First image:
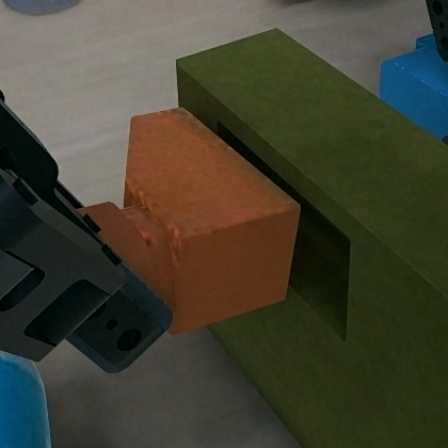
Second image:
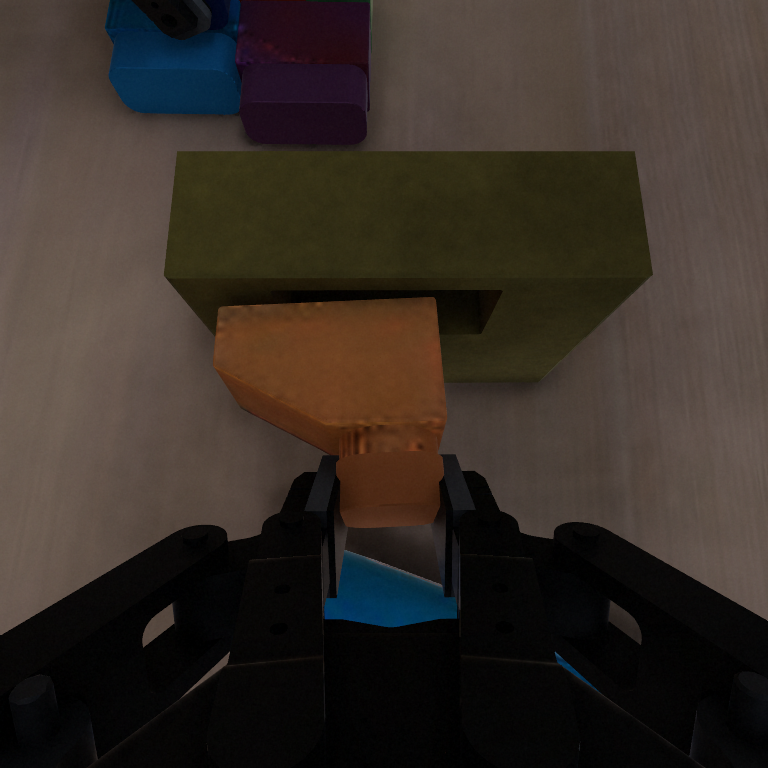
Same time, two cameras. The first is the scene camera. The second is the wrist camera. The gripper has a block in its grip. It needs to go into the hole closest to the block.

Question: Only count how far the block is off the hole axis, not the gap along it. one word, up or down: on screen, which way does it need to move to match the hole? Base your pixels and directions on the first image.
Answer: down

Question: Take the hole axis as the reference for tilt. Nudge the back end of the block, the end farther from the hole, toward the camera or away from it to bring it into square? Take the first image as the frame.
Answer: Away from it

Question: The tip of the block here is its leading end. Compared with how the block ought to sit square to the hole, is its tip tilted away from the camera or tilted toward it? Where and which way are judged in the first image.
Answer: Away from the camera

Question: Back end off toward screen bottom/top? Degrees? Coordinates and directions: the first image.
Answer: Toward screen top, 5°

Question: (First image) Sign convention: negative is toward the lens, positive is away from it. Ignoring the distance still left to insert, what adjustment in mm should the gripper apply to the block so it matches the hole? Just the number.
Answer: -11.5

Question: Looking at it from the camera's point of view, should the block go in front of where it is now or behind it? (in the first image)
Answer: front

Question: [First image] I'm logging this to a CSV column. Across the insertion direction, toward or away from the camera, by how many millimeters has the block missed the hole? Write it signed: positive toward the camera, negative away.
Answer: -11.5
